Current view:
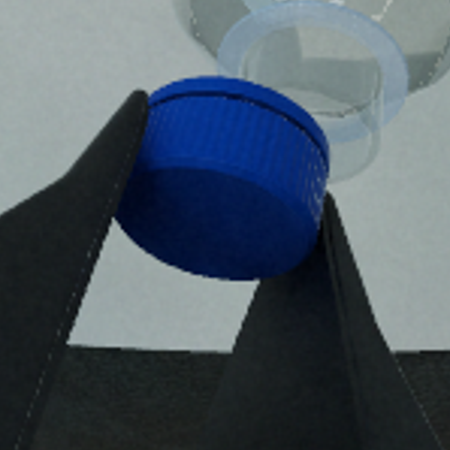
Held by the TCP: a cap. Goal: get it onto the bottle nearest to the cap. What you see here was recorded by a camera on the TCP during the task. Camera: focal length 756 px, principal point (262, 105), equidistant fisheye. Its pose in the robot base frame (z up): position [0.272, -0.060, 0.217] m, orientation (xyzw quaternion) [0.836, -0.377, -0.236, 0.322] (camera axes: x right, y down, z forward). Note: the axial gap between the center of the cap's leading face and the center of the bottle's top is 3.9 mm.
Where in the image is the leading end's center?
(231, 147)

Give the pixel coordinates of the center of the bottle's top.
(302, 137)

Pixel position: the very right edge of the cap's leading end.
(329, 167)

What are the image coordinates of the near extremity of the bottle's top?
(316, 82)

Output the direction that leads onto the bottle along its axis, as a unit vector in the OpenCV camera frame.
[0.15, -0.72, 0.68]

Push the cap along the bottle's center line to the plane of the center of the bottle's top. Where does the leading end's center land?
(235, 127)

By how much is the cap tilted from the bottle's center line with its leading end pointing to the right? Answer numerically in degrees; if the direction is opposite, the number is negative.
1

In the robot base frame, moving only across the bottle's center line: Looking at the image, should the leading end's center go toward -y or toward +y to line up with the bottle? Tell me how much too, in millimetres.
8.5 mm -y

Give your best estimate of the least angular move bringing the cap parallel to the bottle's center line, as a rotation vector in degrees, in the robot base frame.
[0, 1, 0]

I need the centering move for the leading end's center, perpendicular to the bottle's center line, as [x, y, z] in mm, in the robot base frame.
[6.1, -8.5, 0.0]

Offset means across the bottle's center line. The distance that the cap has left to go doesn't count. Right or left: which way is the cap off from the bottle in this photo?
It's off to the left.

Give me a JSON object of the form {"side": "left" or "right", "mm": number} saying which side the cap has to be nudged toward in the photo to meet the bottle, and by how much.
{"side": "right", "mm": 10.4}
